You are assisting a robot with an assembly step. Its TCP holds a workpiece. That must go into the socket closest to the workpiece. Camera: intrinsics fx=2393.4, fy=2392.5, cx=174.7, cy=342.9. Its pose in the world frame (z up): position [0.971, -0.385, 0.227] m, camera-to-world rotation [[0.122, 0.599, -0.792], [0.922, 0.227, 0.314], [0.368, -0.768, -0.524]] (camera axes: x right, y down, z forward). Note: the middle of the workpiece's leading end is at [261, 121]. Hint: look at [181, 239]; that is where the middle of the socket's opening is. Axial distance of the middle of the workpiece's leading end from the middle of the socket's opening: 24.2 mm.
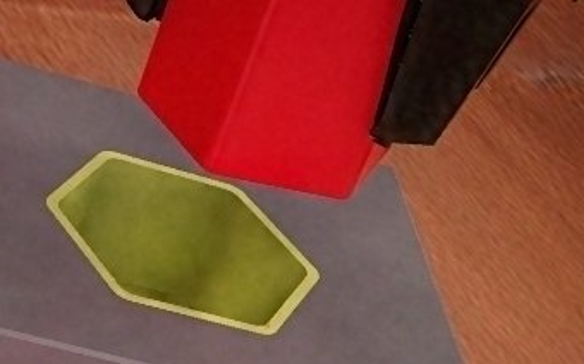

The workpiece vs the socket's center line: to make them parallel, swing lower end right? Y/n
no
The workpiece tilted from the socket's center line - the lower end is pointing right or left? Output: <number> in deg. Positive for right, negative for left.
3.7
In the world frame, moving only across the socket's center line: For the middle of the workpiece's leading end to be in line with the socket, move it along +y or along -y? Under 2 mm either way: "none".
-y
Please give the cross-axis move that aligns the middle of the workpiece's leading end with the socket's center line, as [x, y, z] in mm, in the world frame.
[1.6, -4.4, 0.0]
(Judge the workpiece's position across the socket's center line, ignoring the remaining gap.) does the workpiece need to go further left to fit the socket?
yes
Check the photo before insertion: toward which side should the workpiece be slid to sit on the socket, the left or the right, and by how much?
The left, 3.5 mm
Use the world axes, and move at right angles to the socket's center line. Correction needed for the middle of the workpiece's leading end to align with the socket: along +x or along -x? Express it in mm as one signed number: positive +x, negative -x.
1.6
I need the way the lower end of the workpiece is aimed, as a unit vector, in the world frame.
[-0.02, 0.08, -1.00]
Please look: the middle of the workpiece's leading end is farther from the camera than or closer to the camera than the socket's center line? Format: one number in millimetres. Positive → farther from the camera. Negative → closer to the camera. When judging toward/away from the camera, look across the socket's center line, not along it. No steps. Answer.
3.0
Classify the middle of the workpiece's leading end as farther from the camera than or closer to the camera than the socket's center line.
farther
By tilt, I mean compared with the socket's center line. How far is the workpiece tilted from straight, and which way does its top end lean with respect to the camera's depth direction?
2.5 degrees, top end toward the camera
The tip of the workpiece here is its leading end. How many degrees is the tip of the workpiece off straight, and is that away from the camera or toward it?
2.5°, away from the camera
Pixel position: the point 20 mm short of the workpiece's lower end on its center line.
[302, 15]
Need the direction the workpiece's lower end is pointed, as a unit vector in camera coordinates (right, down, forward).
[-0.30, 0.77, 0.56]
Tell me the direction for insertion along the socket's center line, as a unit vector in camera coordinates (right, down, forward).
[-0.37, 0.77, 0.52]
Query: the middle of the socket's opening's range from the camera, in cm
39.4 cm
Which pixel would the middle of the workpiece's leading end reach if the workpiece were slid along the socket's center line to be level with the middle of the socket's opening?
[205, 240]
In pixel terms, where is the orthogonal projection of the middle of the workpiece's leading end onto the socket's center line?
[237, 119]
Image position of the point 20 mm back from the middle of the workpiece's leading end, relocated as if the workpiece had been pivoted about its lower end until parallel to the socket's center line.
[311, 16]
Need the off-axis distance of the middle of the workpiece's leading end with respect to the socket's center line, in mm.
4.7 mm
